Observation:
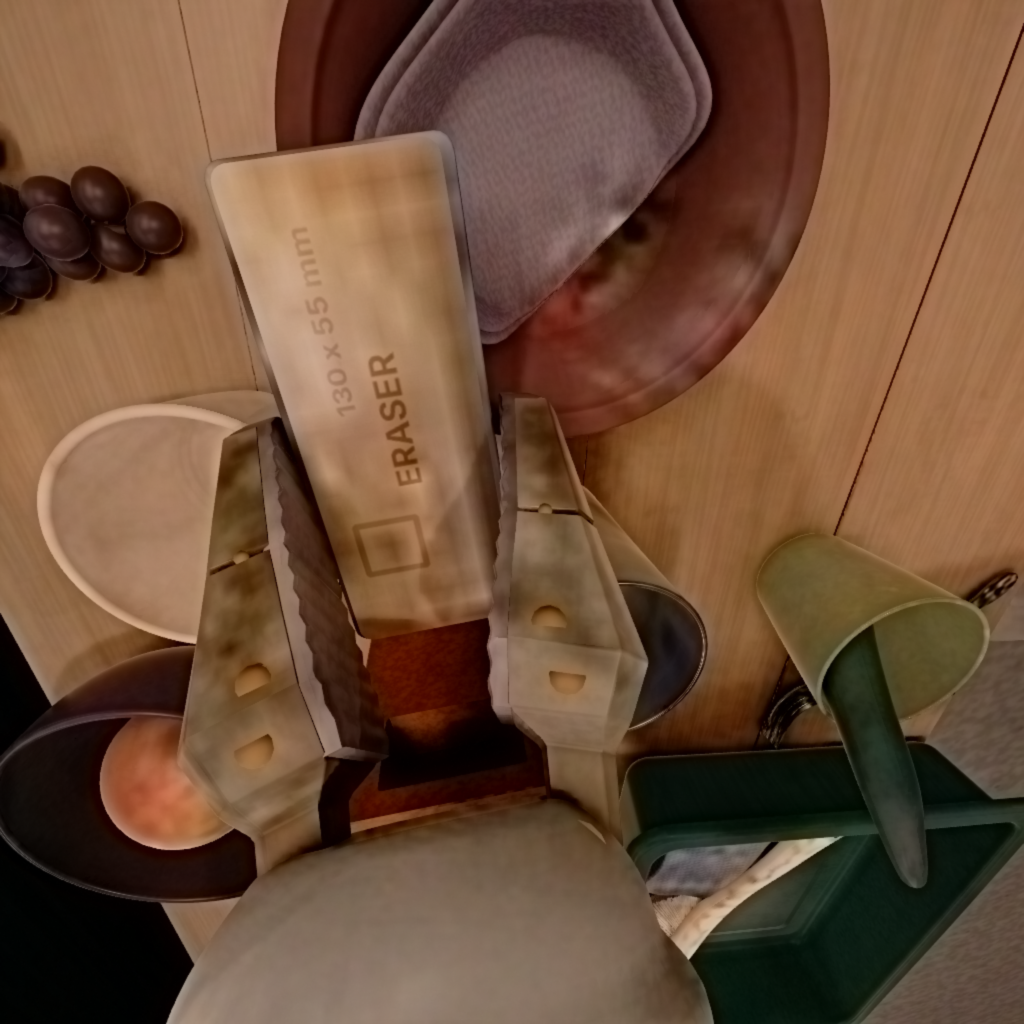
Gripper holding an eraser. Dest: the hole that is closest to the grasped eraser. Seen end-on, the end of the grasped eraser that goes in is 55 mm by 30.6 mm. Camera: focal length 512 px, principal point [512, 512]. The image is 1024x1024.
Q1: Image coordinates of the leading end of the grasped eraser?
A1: [443, 601]

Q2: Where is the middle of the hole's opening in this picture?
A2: [452, 738]

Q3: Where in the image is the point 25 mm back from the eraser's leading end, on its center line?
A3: [428, 538]

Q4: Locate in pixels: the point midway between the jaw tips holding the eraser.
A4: [400, 425]

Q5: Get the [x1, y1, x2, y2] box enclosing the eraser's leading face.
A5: [361, 566, 523, 642]

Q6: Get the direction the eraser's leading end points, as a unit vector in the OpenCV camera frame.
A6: [0.14, 0.91, 0.40]

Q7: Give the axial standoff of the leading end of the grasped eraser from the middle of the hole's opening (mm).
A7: 71.6

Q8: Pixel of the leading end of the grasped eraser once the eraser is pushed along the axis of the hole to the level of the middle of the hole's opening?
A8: [479, 735]

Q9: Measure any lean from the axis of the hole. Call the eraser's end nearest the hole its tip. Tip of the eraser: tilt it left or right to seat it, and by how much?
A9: Right by 2°

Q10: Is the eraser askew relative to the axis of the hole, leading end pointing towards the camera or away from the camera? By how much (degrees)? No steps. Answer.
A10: 5° towards

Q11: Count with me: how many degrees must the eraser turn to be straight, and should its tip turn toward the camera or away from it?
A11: 5 degrees, away from the camera.

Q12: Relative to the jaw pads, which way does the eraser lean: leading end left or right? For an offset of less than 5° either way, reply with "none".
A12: none

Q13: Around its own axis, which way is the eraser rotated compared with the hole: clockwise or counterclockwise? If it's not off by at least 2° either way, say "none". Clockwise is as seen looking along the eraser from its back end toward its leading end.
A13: none
